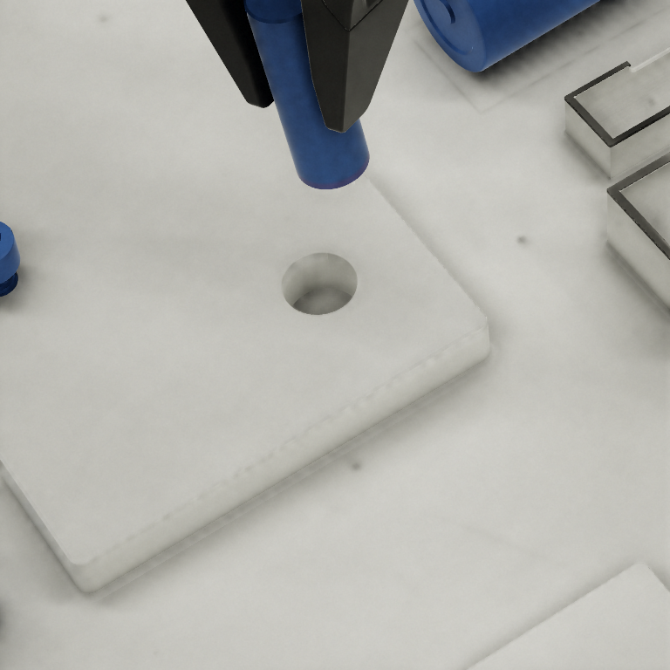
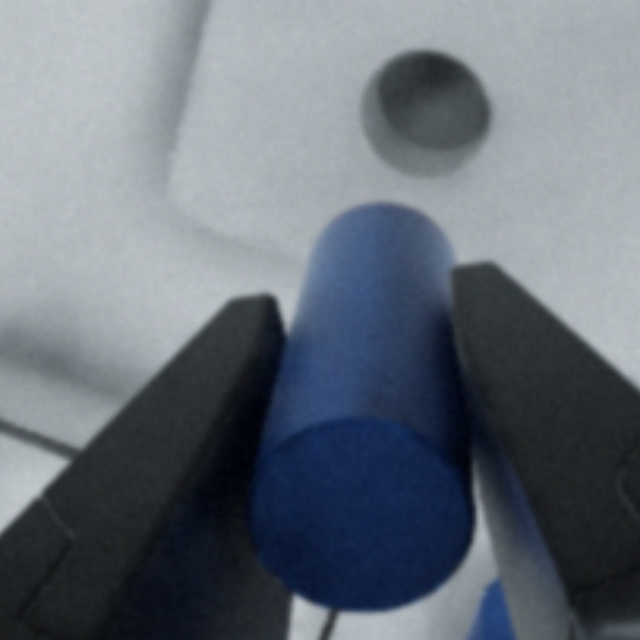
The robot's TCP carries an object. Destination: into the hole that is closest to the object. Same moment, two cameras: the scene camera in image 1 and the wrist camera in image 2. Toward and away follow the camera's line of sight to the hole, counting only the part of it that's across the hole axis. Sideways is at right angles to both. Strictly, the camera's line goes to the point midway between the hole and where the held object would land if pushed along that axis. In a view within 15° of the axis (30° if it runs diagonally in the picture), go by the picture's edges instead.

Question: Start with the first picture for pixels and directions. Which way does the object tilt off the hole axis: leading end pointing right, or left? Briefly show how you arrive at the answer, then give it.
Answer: Leading end at [333, 163]
30 mm back along its center line: [302, 64]
If it were straight, that would be at [319, 72]
The difference has a component of 16.0 px left
At about 4.9 px/mm, that's 16.0 / 4.9 = 3.3 mm
Its back end leans asin(3.3 / 30) = 6° that way, so its leading end points right
=> Right

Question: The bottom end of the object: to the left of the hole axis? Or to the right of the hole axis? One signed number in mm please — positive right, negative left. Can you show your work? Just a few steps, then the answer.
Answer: Leading end at [333, 163], hole at [319, 283]
Gap along the axis ≈ 33.2 mm
Pushed straight in, it lands at [346, 255]
Its miss has a component of 31.6 px right
Scale that way ≈ 4.49 px/mm
Offset = 31.6 / 4.49 = 7.0 mm
=> 7.0

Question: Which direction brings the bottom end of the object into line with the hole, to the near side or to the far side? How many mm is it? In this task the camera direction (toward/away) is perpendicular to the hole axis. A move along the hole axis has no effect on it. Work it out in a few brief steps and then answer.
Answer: The first picture: leading end at [333, 163], hole at [319, 283]
The second picture: leading end at [382, 273], hole at [424, 115]
Let g be the gap along the axis, d the offset away from the first picture's camera, and s the offset to the right in the first picture
s ≈ 7.0 mm
In the first picture it looks 24.7 mm out along the axis: 0.59 g + 0.81 d - 0.01 s = 24.7
In the second picture it looks 4.7 mm across the axis (right is positive): 0.97 d - 0.22 s = 4.7
Solving: g = 33.2 mm, d = 6.4 mm
=> Near side, 6.4 mm

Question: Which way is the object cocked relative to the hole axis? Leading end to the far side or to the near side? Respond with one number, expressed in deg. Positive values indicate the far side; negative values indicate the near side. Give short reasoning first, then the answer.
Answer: Leading end at [333, 163]
30 mm back along its center line: [302, 64]
If it were straight, that would be at [319, 72]
The difference has a component of 11.9 px to the far side
At about 3.74 px/mm, that's 11.9 / 3.74 = 3.2 mm
Its back end leans asin(3.2 / 30) = 6° that way, so its leading end points to the near side
=> -6
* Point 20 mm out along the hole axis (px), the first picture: [310, 229]
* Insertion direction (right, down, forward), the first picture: [0.09, 0.56, 0.82]
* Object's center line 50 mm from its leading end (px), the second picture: [370, 520]
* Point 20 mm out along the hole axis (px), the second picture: [401, 154]
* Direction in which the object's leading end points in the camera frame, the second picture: [0.08, -0.43, 0.90]
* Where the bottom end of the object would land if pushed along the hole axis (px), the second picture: [424, 185]

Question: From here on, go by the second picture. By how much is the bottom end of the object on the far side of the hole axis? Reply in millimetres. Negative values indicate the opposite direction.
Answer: 8.5

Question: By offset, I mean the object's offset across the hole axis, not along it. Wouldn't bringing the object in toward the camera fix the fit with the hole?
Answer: Yes
